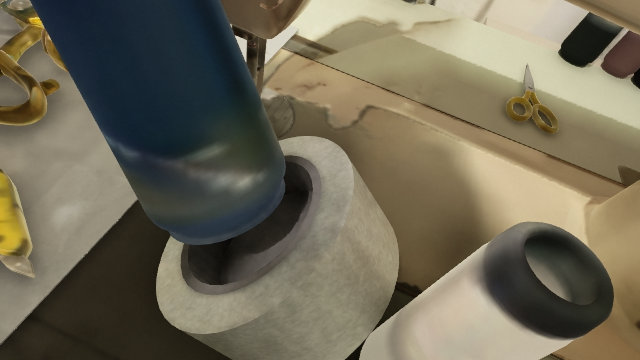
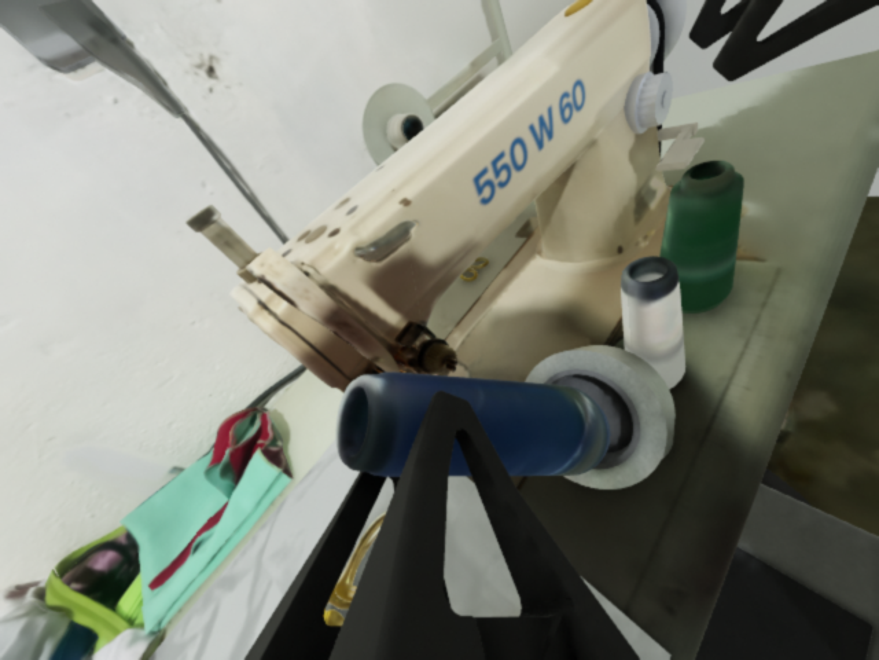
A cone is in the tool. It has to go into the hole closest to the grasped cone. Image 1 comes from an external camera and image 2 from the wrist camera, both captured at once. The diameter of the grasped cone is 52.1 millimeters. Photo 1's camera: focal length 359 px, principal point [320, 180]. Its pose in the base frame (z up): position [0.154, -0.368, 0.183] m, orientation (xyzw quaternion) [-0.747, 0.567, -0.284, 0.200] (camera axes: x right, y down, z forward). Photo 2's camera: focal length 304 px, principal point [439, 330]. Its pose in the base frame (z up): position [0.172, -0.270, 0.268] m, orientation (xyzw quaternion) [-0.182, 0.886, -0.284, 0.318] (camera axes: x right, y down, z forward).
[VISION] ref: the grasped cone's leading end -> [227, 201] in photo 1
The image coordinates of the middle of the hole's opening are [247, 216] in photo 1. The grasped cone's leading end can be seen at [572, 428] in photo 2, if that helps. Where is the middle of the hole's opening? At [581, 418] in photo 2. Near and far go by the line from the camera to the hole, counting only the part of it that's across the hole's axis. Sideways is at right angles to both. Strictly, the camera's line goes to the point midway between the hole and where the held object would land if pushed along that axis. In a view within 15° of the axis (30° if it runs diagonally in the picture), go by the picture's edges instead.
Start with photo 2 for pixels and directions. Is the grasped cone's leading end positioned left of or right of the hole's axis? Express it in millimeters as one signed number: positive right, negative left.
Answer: -3.6
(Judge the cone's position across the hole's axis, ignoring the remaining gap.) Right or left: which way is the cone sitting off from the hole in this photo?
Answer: left
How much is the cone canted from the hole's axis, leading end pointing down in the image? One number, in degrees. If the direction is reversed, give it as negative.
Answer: +14
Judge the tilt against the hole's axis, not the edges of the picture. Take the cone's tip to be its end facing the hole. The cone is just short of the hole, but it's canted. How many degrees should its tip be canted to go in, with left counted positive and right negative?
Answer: +10°
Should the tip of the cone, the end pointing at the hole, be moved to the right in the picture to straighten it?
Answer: No
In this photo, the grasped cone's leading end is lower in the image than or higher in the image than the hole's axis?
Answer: lower
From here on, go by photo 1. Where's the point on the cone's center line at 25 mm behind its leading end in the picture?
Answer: [200, 144]
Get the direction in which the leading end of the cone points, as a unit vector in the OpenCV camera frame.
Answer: [0.23, 0.81, 0.54]
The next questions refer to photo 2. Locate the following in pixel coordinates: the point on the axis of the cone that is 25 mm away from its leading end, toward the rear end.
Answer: [550, 427]
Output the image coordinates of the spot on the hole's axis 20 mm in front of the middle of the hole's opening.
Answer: [570, 426]
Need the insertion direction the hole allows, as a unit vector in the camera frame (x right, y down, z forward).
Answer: [0.68, -0.04, 0.74]
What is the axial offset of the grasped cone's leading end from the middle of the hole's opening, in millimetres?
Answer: 7.3
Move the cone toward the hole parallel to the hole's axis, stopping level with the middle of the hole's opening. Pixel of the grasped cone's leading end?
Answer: [576, 425]
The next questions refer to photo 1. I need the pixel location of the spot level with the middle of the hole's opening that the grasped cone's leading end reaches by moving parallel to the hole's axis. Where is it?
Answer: [238, 212]
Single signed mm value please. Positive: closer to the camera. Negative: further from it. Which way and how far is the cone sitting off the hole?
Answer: -6.5
